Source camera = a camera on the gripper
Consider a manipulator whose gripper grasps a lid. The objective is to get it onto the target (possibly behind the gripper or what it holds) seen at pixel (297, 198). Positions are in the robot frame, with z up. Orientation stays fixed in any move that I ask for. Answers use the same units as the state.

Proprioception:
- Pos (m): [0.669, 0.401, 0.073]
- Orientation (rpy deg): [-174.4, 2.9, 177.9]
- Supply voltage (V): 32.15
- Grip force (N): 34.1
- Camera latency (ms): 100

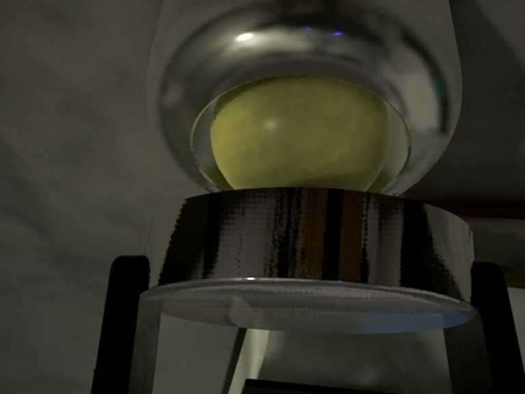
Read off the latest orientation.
[-174.4, 2.9, 177.9]
